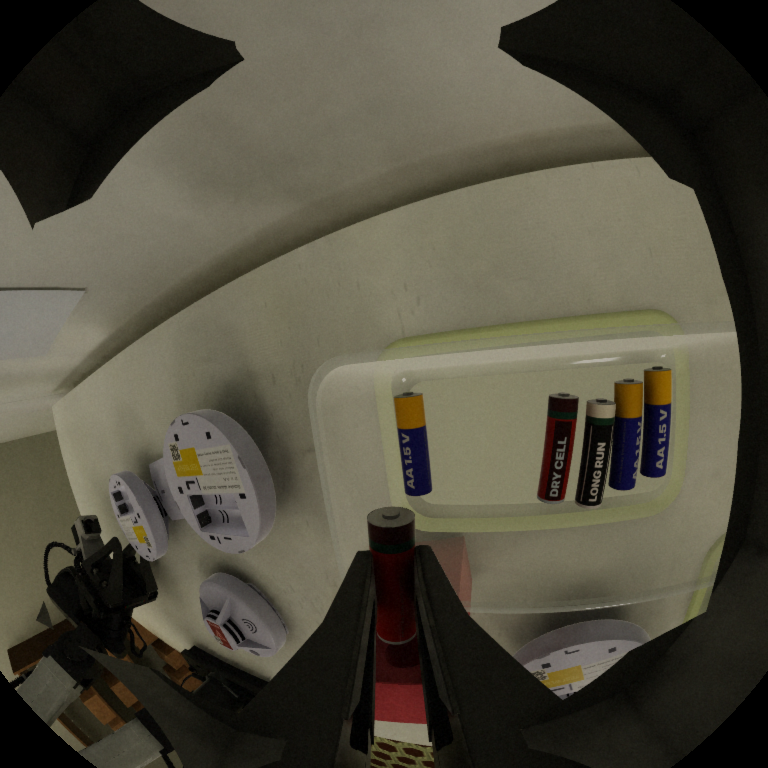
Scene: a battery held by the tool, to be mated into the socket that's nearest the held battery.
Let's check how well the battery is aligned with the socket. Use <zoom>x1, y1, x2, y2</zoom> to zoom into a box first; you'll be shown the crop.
<zoom>270, 510, 480, 720</zoom>
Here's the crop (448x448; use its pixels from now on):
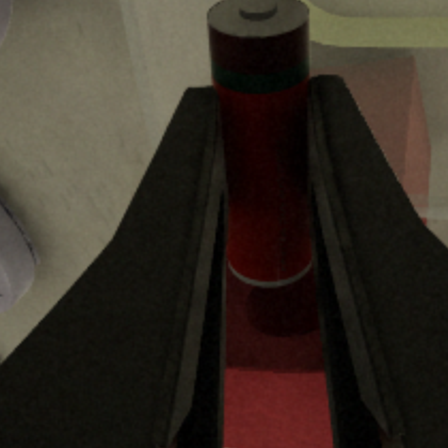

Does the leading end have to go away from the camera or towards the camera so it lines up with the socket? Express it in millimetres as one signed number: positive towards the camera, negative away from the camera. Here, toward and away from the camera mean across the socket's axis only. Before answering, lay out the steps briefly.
Leading end at (270, 259), socket at (292, 301)
Gap along the axis ≈ 9.2 mm
Pushed straight in, it lands at (282, 292)
Its miss has a component of 12.1 px away from the camera
Scale that way ≈ 3.92 px/mm
Offset = 12.1 / 3.92 = 3.1 mm
Final answer: 3.1

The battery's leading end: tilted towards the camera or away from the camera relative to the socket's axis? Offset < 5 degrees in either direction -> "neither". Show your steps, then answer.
If it were straight, the battery would be seen about 46° from end-on
It's seen about 44° from end-on
Its back end leans 46 - 44 = 2° towards the camera, so its leading end points away from the camera
Final answer: neither

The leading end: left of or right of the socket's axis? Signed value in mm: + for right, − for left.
-1.1

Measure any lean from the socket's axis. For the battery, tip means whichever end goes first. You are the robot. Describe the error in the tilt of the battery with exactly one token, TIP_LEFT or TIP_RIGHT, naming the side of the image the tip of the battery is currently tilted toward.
TIP_LEFT

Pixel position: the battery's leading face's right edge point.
(311, 251)

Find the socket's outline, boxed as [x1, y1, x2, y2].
[244, 268, 342, 337]

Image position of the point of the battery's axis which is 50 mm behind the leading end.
(257, 6)

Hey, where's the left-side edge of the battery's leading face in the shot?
(228, 266)

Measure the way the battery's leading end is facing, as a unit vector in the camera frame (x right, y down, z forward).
[0.05, 1.00, 0.06]

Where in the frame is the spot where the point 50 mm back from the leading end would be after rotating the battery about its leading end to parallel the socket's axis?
(189, 11)

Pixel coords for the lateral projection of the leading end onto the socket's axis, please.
(281, 268)
